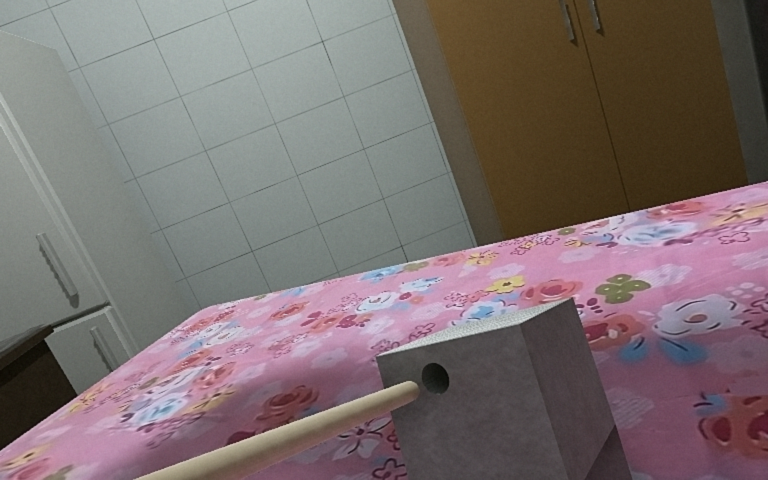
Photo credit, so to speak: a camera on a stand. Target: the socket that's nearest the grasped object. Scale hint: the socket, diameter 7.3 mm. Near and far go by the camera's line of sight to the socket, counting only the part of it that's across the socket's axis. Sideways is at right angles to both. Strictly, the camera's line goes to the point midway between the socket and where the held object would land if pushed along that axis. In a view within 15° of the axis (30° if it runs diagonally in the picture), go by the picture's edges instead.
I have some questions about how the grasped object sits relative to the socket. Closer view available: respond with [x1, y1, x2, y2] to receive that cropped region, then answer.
[340, 310, 470, 440]
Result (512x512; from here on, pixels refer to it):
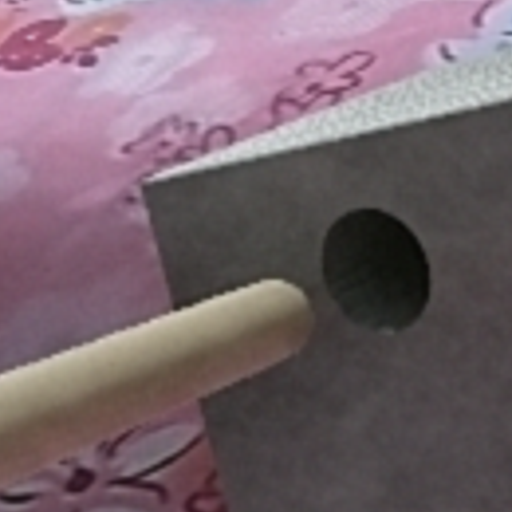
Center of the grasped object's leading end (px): (288, 313)
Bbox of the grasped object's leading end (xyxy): [257, 275, 320, 351]
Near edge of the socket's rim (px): (421, 245)
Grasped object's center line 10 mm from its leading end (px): (192, 353)
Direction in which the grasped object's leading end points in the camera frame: [0.59, 0.03, 0.81]
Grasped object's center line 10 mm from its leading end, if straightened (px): (195, 364)
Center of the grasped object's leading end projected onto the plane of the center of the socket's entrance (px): (302, 306)
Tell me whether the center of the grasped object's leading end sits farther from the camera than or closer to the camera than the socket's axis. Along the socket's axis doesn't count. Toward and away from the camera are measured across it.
Farther
